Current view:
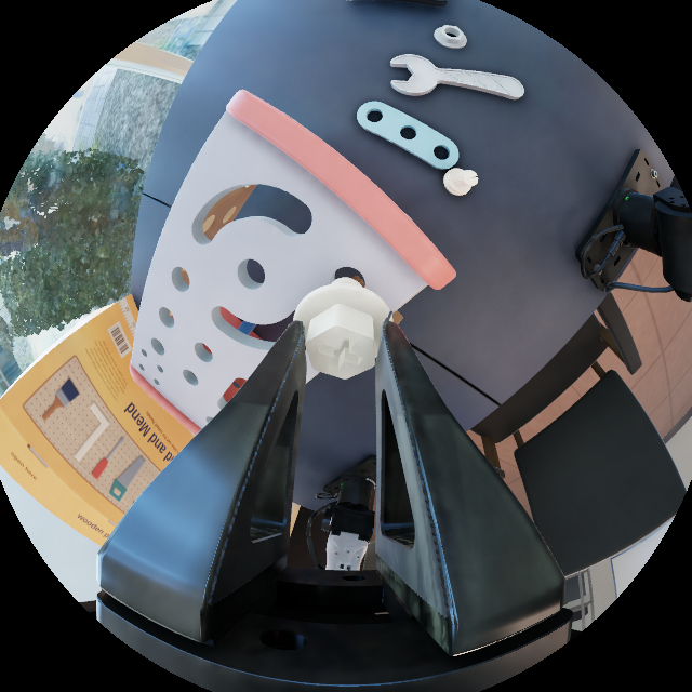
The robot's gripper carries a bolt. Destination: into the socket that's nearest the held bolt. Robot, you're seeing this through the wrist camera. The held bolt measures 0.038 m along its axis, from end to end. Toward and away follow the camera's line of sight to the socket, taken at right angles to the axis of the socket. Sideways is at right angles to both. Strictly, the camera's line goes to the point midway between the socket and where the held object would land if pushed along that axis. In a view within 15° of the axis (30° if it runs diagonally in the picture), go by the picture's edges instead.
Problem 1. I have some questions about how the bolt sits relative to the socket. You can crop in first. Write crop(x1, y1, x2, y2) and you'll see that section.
crop(250, 250, 400, 400)
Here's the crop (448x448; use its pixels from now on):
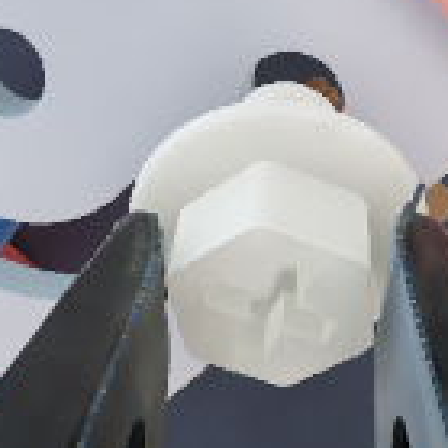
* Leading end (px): (283, 119)
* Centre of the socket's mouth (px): (291, 102)
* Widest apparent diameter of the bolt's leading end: 94 px
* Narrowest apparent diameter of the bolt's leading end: 81 px
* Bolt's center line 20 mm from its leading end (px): (276, 205)
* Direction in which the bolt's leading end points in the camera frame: [0.04, -0.67, 0.74]
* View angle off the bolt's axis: 30°
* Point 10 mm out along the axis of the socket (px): (277, 125)
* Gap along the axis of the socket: 6.3 mm
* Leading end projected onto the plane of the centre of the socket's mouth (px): (292, 105)
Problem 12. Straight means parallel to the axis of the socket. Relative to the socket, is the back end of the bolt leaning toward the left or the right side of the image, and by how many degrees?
Toward the right side, 12 degrees
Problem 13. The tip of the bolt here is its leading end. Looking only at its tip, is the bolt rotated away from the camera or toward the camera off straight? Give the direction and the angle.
Toward the camera, 5°
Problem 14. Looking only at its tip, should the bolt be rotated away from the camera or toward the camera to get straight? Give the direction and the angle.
Away from the camera, 5°
